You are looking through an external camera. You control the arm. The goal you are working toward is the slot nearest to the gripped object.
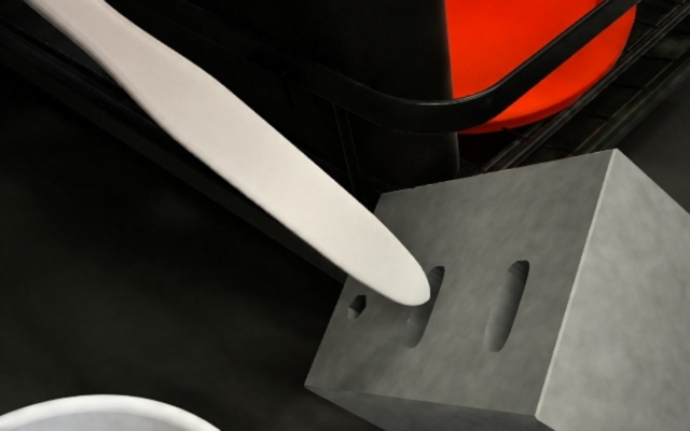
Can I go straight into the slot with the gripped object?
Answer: Not yet. Tilt the gripped object's back end 5° toward the bottom of the picture and 9° toward the viewer, pivoting on its leading end. Shift the gripped object 1.8 mm toward the bottom of the picture and 3.6 mm away from the viewer. Then guide it straight in.
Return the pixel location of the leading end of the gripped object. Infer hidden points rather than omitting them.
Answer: (426, 298)
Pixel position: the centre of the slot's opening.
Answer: (422, 306)
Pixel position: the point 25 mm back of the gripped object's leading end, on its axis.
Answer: (340, 229)
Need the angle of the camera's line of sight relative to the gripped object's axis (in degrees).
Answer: 64°
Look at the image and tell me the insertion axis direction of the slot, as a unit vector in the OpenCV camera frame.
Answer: [0.74, 0.50, 0.46]
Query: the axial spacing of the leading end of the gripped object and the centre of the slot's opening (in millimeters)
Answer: 2.7 mm
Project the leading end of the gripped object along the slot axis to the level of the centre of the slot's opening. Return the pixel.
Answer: (435, 304)
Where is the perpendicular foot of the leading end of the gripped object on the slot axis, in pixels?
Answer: (414, 300)
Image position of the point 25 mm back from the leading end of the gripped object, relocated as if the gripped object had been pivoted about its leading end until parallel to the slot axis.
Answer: (340, 242)
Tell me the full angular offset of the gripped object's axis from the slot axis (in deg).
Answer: 10°
